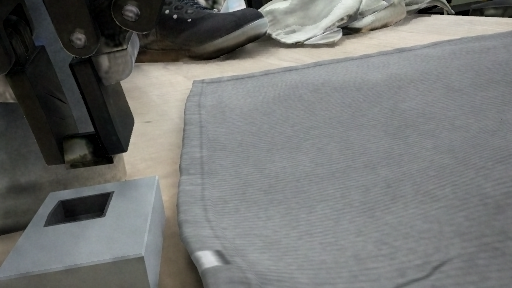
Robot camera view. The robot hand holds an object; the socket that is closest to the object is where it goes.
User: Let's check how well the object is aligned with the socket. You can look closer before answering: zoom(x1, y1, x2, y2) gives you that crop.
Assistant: zoom(20, 120, 170, 270)
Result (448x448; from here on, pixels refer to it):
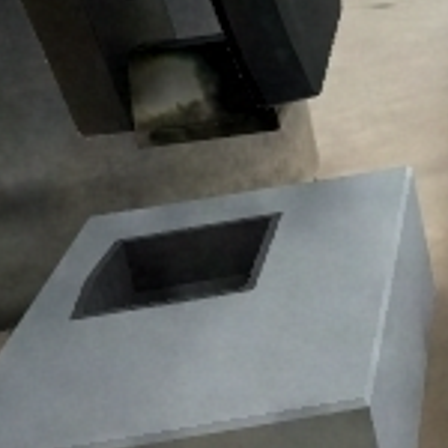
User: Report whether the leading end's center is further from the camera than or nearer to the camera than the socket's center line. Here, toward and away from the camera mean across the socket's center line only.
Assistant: further
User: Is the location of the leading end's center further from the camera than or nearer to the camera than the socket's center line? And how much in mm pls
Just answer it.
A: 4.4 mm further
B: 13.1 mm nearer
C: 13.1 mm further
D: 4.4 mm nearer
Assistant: C
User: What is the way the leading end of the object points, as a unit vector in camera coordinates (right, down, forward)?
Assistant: [0.12, 0.95, 0.28]
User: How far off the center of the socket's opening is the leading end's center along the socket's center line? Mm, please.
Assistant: 12.7 mm
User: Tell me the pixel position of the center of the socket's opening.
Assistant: (178, 263)
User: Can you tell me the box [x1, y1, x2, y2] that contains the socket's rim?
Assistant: [73, 217, 272, 315]
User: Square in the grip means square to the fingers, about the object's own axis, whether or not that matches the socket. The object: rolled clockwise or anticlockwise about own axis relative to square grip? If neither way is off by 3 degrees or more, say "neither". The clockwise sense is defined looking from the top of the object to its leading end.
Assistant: anticlockwise
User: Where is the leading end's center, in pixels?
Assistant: (222, 114)
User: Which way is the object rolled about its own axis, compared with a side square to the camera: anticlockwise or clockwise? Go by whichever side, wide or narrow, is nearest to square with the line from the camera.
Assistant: clockwise
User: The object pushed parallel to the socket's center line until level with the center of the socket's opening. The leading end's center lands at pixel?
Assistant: (244, 211)
